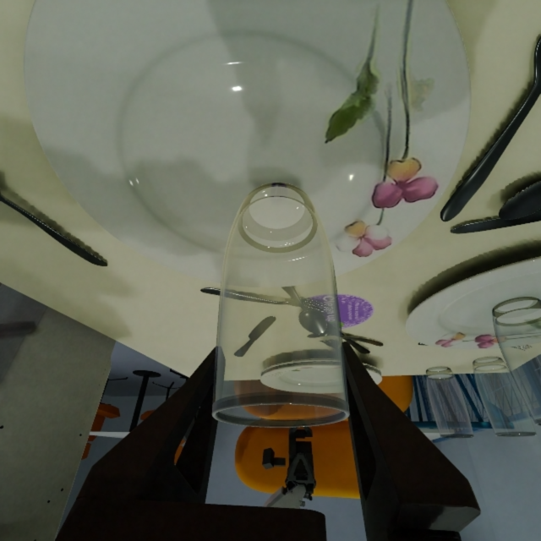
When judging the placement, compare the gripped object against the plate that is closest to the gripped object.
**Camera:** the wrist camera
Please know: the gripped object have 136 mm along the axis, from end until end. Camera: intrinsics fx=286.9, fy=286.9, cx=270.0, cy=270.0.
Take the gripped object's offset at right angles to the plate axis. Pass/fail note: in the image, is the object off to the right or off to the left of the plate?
Off to the right

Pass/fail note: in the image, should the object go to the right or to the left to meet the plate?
To the left

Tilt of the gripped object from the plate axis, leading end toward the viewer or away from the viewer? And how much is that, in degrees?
3° away

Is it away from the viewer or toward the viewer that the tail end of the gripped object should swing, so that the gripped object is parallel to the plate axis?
Away
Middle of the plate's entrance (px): [252, 198]
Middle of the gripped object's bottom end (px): [277, 209]
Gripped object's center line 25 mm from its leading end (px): [277, 234]
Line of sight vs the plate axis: 43°
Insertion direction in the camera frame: [0.03, -0.84, 0.55]
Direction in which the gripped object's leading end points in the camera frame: [0.00, -0.81, 0.59]
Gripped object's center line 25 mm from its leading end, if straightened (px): [276, 235]
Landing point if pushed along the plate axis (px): [277, 200]
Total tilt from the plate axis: 3°
